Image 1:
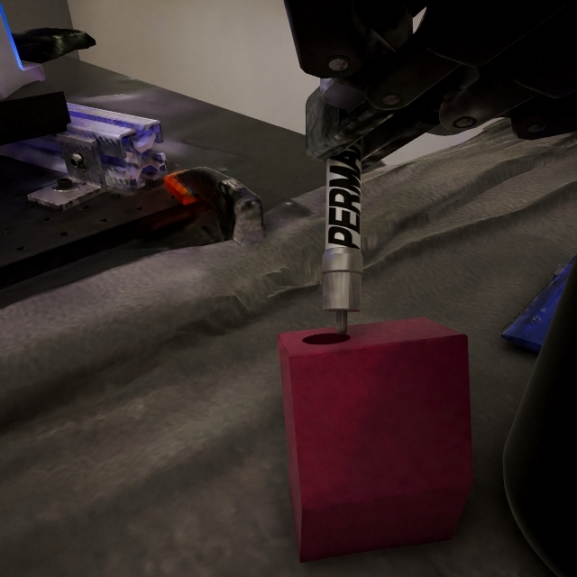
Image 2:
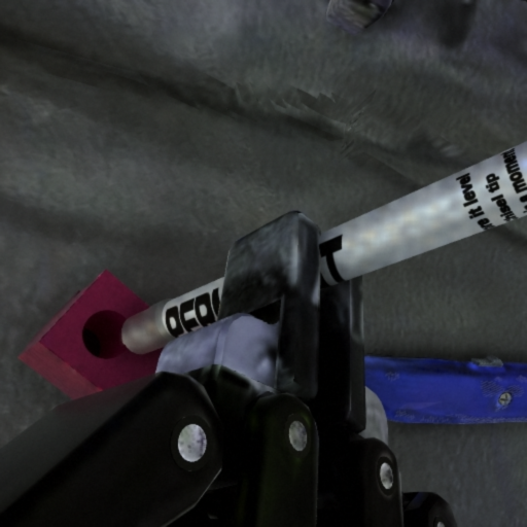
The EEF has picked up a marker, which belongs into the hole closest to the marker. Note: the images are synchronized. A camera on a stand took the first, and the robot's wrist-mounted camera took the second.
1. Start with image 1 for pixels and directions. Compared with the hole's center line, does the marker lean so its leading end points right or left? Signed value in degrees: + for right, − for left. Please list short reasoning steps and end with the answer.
Leading end at [341, 335]
50 mm back along its center line: [343, 176]
If it were straight, that would be at [329, 166]
The difference has a component of 14.6 px right
At about 3.33 px/mm, that's 14.6 / 3.33 = 4.4 mm
Its rear end leans asin(4.4 / 50) = 5° that way, so its leading end points left
=> -5
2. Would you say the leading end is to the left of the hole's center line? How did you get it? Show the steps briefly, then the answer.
Leading end at [341, 335], hole at [326, 338]
Gap along the axis ≈ 0.0 mm
Pushed straight in, it lands at [341, 335]
Its miss has a component of 15.4 px right
Scale that way ≈ 3.35 px/mm
Offset = 15.4 / 3.35 = 4.6 mm
=> no
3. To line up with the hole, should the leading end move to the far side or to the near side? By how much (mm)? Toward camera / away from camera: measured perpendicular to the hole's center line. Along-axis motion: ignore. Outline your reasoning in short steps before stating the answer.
Image 1: leading end at [341, 335], hole at [326, 338]
Image 2: leading end at [124, 340], hole at [107, 334]
Let g be the gap along the axis, d the offset away from image 1's camera, and s the offset to the right in image 1
s ≈ 4.6 mm
In image 1 it looks 0.6 mm out along the axis: 0.97 g + 0.23 d = 0.6
In image 2 it looks 3.4 mm out along the axis: 0.29 g + 0.94 d + 0.2 s = 3.4
Solving: g = 0.0 mm, d = 2.6 mm
=> near side, 2.6 mm
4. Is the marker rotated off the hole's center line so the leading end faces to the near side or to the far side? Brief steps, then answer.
If it were straight, the marker would be seen about 77° from end-on
It's seen about 93° from end-on
Its rear end leans 93 - 77 = 16° to the far side, so its leading end points to the near side
=> near side
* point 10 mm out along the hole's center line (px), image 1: [323, 305]
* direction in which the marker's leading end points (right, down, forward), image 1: [-0.03, 0.99, -0.14]
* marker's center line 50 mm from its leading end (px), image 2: [242, 292]
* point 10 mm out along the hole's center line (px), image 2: [117, 329]
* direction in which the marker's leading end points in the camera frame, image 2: [-0.73, 0.32, 0.60]
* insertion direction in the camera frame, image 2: [-0.54, 0.26, 0.80]
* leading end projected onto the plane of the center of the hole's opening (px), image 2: [124, 340]
